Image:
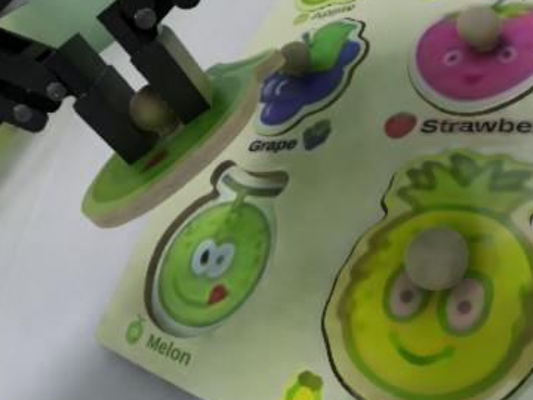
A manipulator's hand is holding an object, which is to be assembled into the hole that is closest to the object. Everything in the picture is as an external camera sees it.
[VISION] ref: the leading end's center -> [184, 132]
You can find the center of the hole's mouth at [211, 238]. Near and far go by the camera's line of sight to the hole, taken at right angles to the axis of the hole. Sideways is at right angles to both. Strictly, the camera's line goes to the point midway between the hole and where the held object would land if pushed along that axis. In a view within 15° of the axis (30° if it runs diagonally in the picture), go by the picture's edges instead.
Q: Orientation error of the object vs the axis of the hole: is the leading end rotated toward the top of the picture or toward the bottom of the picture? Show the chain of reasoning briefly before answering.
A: Leading end at [184, 132]
10 mm back along its center line: [158, 102]
If it were straight, that would be at [156, 107]
The difference has a component of 6.6 px toward the top of the picture
At about 4.18 px/mm, that's 6.6 / 4.18 = 1.6 mm
Its back end leans asin(1.6 / 10) = 9° that way, so its leading end points toward the bottom of the picture
=> Down
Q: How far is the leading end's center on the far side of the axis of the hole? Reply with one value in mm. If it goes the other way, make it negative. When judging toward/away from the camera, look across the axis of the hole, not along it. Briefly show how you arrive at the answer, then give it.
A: Leading end at [184, 132], hole at [211, 238]
Gap along the axis ≈ 35.4 mm
Pushed straight in, it lands at [267, 206]
Its miss has a component of 23.0 px to the near side
Scale that way ≈ 2.01 px/mm
Offset = 23.0 / 2.01 = 11.4 mm
=> -11.4
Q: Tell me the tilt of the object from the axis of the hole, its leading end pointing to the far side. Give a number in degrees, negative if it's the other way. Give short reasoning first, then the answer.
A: If it were straight, the object would be seen about 65° from end-on
It's seen about 75° from end-on
Its back end leans 75 - 65 = 10° to the far side, so its leading end points to the near side
=> -10
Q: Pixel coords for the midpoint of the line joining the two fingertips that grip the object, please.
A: [175, 126]
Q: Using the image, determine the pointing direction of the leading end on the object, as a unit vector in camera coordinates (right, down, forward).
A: [0.54, 0.61, 0.58]
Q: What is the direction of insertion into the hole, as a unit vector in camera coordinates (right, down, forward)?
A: [0.58, 0.42, 0.70]
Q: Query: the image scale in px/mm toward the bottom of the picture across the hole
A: 3.2
